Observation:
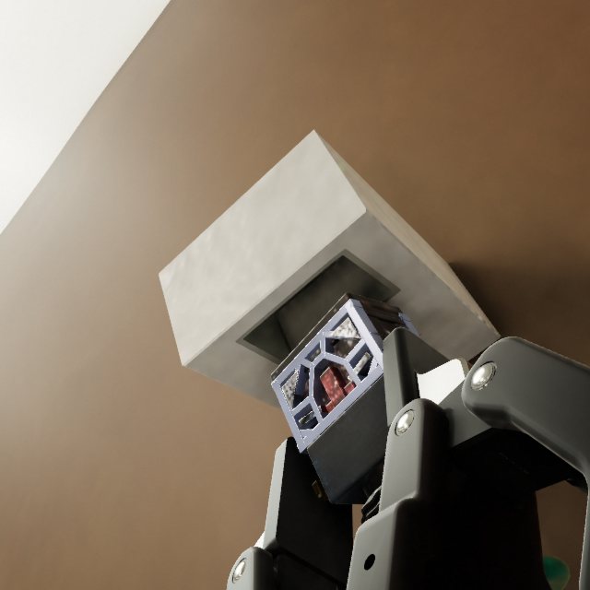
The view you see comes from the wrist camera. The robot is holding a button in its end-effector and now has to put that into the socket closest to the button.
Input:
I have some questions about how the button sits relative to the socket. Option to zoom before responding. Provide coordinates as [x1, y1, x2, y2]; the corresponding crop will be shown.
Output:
[160, 170, 410, 420]
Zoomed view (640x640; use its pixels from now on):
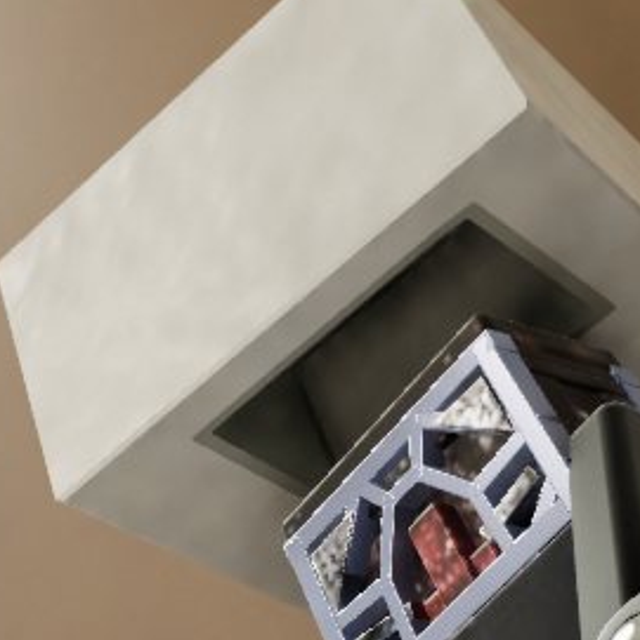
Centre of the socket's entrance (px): (407, 371)
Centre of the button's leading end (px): (443, 436)
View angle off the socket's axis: 50.6 degrees
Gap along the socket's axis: 4 mm
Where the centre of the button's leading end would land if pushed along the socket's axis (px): (430, 410)
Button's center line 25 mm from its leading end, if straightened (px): (533, 619)

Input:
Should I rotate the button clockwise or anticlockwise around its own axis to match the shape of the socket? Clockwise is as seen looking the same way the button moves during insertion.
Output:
Clockwise

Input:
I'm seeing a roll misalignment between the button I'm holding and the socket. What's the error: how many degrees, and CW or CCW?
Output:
10.8° CCW

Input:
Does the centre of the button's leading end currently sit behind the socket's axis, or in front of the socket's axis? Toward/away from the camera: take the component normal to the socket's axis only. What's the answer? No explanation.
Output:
Behind

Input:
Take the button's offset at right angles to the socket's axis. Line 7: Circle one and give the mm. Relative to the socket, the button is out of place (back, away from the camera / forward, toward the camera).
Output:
Back, away from the camera, 8 mm

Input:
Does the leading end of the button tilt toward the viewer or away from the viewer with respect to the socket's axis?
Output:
Toward

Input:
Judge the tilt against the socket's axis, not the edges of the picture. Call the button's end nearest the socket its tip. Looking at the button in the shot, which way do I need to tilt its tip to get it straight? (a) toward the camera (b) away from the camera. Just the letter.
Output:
b

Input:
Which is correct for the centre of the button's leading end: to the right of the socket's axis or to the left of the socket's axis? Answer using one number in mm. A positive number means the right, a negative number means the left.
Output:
0

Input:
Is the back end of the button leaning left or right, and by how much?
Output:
Right, 3.0°

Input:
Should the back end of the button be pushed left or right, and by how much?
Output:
Left, 3.0°
